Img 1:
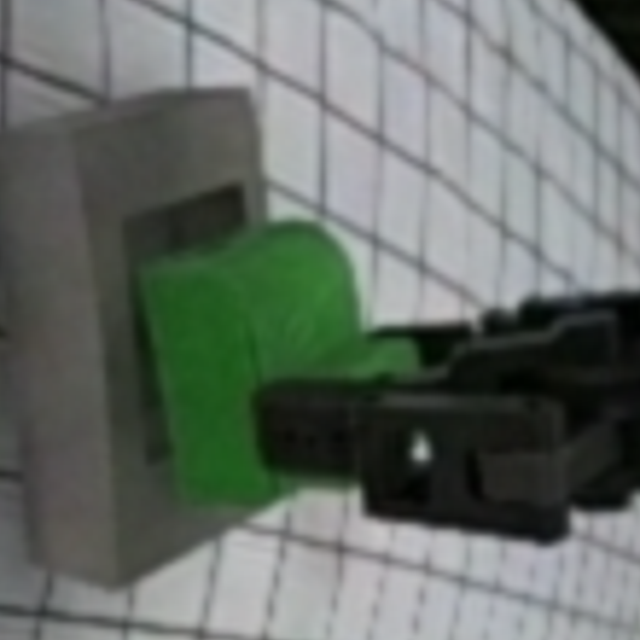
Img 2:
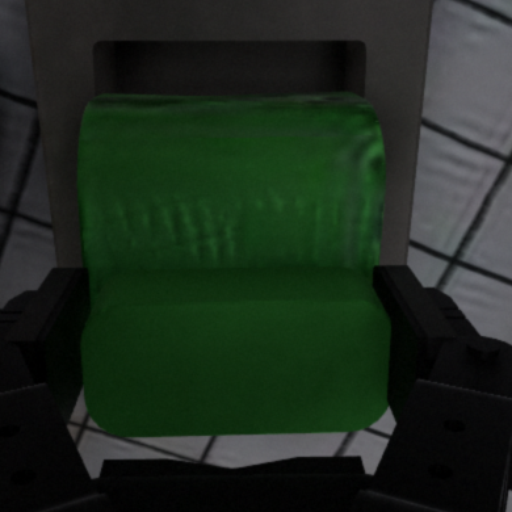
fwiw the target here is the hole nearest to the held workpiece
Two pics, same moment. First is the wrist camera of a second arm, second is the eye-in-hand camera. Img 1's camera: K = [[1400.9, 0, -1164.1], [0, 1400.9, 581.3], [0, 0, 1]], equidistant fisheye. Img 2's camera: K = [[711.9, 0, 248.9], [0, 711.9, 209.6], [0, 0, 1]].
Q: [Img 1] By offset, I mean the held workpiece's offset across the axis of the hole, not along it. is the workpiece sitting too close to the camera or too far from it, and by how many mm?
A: too far from the camera, 2.1 mm
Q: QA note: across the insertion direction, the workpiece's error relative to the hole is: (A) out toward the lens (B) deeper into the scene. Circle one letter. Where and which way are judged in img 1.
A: B
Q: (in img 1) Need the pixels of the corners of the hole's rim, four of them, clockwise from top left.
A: (119,219), (242,179), (264,408), (144,468)
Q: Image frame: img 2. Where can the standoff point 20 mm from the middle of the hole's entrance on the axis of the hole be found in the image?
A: (230,198)
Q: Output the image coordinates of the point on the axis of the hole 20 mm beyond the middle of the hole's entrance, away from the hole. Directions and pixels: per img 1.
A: (252,326)
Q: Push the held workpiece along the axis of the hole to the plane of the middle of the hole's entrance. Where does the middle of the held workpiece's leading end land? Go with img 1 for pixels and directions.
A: (201,357)
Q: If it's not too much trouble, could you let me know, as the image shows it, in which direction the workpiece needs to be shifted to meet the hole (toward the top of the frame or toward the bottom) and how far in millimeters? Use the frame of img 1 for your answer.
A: Toward the top of the frame, 10.2 mm
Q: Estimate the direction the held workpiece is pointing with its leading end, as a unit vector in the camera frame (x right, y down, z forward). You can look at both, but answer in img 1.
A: [0.04, -0.08, 1.00]
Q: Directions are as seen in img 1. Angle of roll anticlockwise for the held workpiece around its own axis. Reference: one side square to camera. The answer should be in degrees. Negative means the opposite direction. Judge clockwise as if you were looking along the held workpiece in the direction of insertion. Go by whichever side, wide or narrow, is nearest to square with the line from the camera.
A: 11.0
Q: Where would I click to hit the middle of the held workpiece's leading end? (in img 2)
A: (227,215)
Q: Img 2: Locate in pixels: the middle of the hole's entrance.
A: (230,169)
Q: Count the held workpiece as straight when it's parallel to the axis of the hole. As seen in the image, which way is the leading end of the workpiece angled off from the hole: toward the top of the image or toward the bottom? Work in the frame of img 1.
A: bottom
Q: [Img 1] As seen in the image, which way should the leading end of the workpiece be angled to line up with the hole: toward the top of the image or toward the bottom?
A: top
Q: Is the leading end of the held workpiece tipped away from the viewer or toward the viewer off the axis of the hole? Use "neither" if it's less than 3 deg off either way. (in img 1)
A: neither
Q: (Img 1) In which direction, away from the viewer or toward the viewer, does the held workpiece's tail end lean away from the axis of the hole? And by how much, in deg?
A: toward, 1.4 deg
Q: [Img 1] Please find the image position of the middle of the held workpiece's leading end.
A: (217,360)
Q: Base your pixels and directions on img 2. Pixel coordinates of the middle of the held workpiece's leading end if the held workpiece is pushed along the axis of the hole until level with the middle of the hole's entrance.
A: (228,205)
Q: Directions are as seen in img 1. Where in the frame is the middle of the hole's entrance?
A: (199,319)
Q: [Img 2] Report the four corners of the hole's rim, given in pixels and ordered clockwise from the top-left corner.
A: (89,40), (368,40), (352,279), (111,281)
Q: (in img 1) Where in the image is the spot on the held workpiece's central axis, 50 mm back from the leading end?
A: (354,353)
